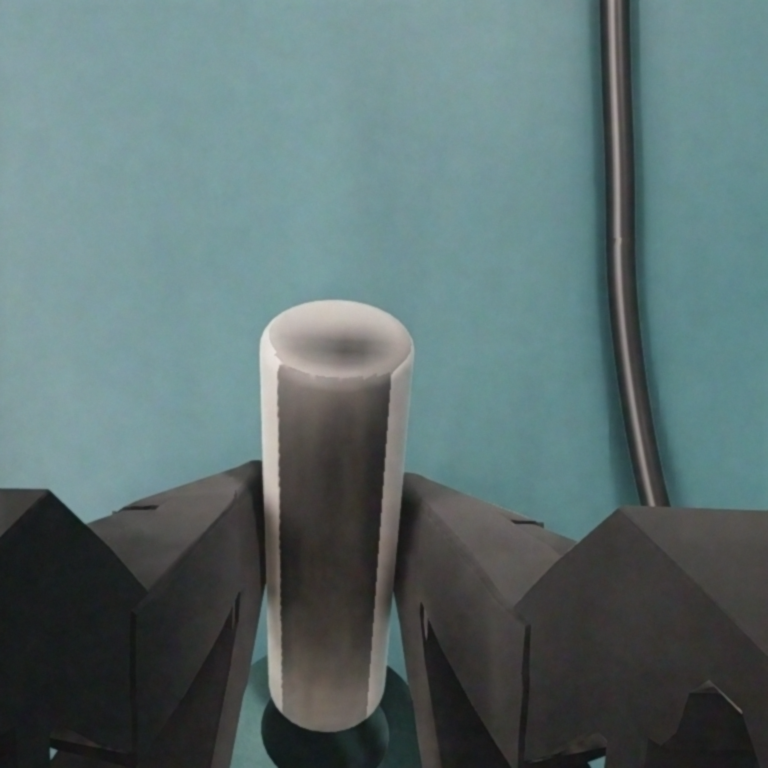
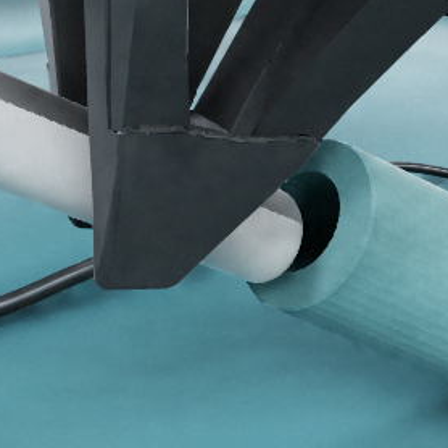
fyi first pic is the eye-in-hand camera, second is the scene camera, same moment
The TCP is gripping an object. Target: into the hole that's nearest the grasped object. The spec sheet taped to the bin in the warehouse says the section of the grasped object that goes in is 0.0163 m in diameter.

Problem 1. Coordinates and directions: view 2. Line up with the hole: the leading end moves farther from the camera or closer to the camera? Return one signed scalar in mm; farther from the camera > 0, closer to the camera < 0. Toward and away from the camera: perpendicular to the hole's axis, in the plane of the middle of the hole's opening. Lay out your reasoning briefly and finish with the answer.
View 2: leading end at (269, 237), hole at (297, 220)
View 1: leading end at (326, 687), hole at (325, 728)
Let g be the gap along the axis, d the offset away from view 2's camera, and s the offset downward in view 2
s ≈ 4.5 mm
In view 2 it looks 2.6 mm out along the axis: 0.81 g + 0.59 d - 0.01 s = 2.6
In view 1 it looks -1.0 mm across the axis (right is positive): 0.94 d - 0.35 s = -1.0
Solving: g = 2.8 mm, d = 0.6 mm
Answer: -0.6

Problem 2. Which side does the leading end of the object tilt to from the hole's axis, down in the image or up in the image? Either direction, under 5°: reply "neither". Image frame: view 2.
neither

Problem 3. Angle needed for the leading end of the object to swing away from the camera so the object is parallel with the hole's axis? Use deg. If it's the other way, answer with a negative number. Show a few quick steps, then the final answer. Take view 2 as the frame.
Leading end at (269, 237)
30 mm back along its center line: (115, 176)
If it were straight, that would be at (111, 167)
The difference has a component of 6.4 px closer to the camera
At about 2.19 px/mm, that's 6.4 / 2.19 = 2.9 mm
Its back end leans asin(2.9 / 30) = 6° that way, so its leading end points farther from the camera
Answer: -6
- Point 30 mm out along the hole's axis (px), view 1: (357, 581)
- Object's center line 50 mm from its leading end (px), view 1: (339, 400)
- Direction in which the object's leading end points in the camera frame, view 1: [-0.06, 0.82, 0.58]
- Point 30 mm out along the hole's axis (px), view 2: (139, 149)
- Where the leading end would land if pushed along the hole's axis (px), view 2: (284, 244)
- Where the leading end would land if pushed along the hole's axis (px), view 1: (324, 700)

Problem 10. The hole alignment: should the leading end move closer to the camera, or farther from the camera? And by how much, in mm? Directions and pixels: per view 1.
Closer, 4.4 mm
